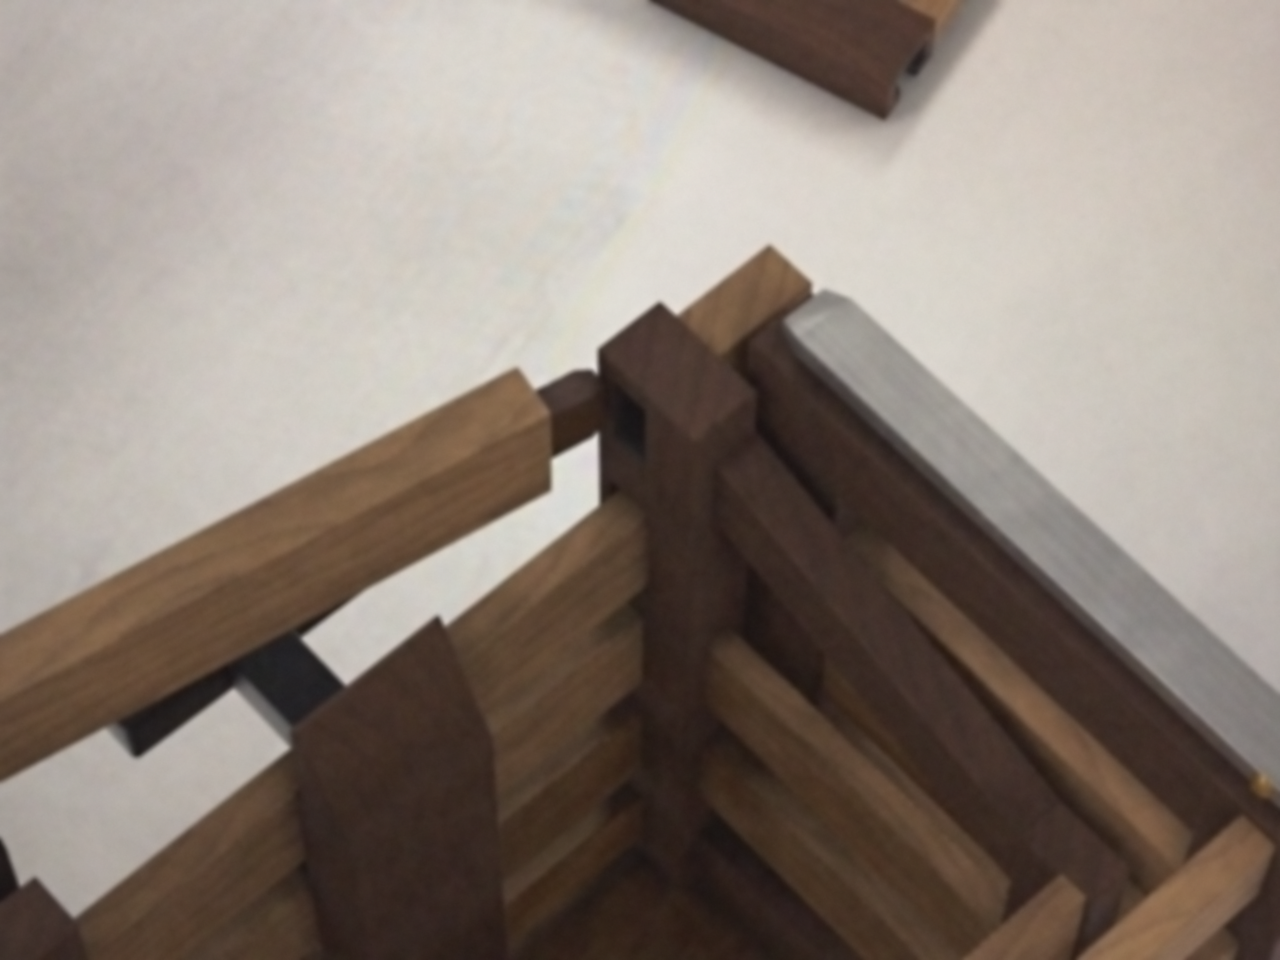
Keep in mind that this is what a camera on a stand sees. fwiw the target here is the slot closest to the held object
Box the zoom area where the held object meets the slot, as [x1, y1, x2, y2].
[300, 210, 690, 600]
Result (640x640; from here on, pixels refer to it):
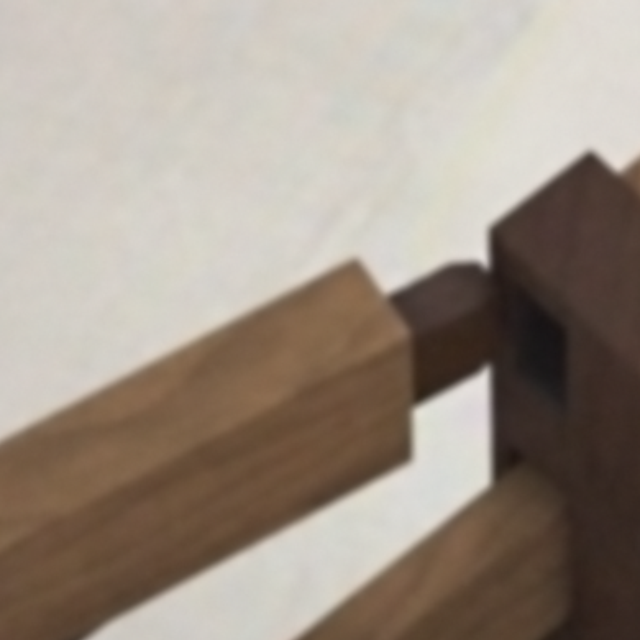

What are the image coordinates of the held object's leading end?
(490, 304)

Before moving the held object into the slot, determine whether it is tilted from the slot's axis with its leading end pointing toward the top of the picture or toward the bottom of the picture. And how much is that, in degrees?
10 degrees down

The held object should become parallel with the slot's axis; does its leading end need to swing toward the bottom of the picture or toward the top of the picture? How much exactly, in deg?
10 degrees up

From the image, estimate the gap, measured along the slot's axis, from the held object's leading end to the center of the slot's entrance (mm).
0.7

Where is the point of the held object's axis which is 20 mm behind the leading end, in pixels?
(286, 411)

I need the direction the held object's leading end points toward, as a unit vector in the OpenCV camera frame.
[0.85, -0.45, 0.26]

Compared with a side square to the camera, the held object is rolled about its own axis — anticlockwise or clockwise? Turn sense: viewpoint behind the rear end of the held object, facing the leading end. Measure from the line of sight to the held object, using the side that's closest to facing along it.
anticlockwise

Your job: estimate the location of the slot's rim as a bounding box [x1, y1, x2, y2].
[517, 286, 564, 415]

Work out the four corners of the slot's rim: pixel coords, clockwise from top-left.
(517, 286), (564, 330), (562, 415), (517, 372)

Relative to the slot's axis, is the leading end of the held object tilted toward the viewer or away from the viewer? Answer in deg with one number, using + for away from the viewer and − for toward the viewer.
-4

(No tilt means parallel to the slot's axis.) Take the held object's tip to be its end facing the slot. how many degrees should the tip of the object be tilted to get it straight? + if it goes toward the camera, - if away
-4°

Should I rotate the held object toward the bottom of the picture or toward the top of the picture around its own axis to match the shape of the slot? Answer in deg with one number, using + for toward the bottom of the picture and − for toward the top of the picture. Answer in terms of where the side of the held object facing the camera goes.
0

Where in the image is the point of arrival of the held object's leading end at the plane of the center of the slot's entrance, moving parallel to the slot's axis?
(497, 299)

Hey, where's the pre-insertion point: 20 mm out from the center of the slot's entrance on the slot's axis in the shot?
(362, 490)

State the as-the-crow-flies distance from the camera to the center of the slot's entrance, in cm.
54.1 cm
